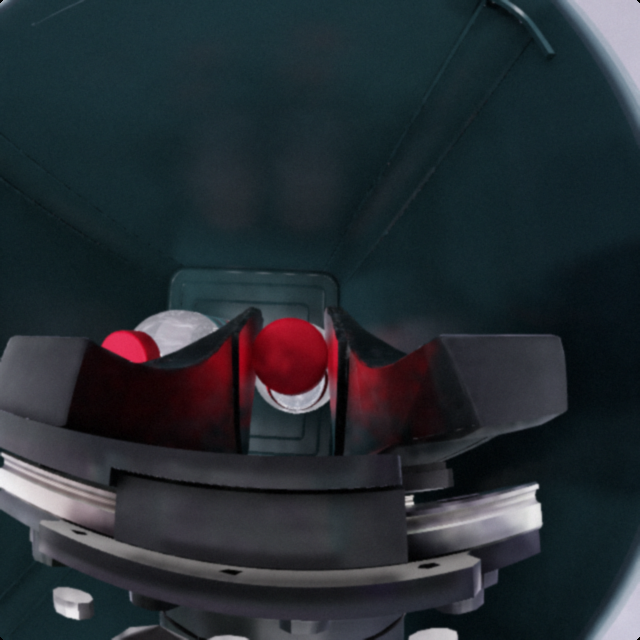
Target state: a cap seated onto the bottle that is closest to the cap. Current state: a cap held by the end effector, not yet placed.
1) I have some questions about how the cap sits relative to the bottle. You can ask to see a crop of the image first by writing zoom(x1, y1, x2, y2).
zoom(210, 260, 410, 460)
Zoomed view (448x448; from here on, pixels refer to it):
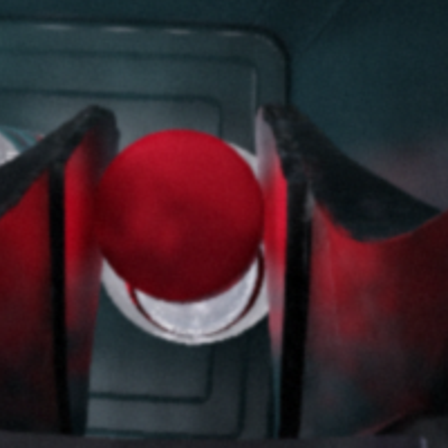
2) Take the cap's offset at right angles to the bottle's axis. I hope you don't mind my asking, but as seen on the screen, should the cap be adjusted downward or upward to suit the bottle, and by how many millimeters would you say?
Downward, 11.6 mm
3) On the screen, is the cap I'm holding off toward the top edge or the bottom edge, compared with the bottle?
top
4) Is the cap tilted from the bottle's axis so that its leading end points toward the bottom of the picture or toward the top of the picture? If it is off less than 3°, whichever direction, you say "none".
down
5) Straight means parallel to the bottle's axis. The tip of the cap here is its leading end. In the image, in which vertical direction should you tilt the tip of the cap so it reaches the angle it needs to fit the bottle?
Up
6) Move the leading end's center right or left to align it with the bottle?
right
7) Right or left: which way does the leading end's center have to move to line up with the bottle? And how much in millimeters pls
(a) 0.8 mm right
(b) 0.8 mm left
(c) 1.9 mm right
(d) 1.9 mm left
c
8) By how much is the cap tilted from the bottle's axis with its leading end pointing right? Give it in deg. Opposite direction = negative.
4
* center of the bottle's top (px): (193, 277)
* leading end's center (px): (183, 222)
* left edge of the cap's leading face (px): (103, 223)
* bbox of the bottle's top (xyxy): [133, 217, 253, 336]
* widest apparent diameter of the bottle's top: 122 px
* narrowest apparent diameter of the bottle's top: 118 px
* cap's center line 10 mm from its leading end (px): (178, 214)
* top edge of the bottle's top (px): (193, 216)
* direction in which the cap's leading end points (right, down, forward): [0.00, 0.27, 0.96]
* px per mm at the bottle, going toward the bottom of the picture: 4.8
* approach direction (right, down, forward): [-0.07, 0.05, 1.00]
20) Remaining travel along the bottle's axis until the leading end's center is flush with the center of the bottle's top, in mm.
Unclear when looking along the axis: about 0 to 11 mm. A look from the side would help.
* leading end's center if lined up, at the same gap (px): (193, 282)
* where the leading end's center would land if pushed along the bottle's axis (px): (184, 220)
